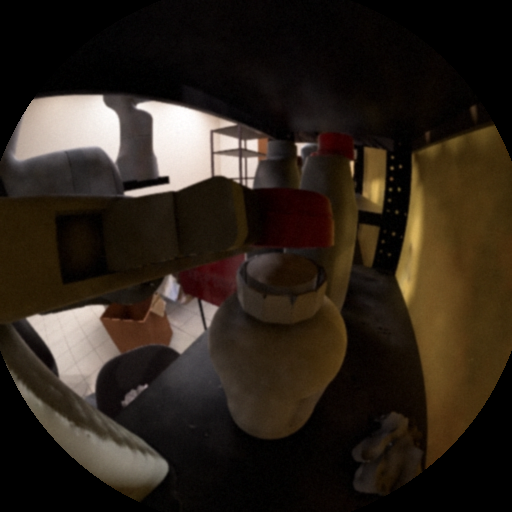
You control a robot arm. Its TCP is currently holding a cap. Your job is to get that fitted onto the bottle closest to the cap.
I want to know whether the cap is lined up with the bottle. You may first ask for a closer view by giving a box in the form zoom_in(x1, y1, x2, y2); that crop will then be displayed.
zoom_in(220, 160, 370, 310)
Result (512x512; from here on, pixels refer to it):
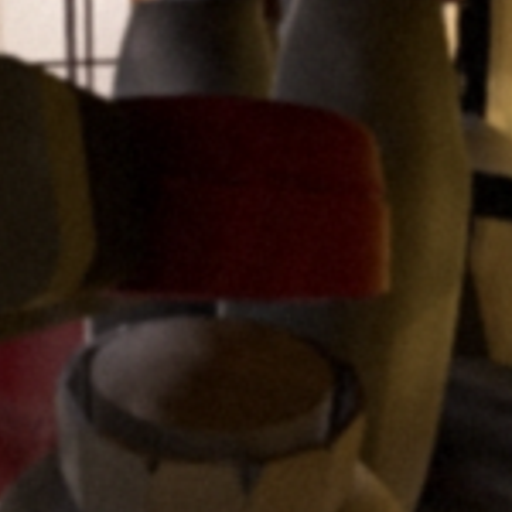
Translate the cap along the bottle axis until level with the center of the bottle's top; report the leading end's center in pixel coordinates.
(196, 366)
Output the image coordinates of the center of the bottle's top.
(212, 365)
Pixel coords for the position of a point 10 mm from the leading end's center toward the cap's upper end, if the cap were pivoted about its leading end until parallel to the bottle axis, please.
(200, 199)
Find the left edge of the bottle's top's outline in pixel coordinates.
(91, 360)
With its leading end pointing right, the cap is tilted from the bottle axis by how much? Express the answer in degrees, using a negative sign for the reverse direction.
0
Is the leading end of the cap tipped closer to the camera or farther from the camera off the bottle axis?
closer
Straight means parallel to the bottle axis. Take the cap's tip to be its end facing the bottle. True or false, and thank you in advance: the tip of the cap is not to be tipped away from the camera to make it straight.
False
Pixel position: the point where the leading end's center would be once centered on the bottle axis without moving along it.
(216, 280)
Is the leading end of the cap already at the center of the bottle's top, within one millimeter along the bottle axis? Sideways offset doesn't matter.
no
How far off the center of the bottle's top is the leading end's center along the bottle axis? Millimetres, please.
11.5 mm
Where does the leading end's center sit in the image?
(199, 281)
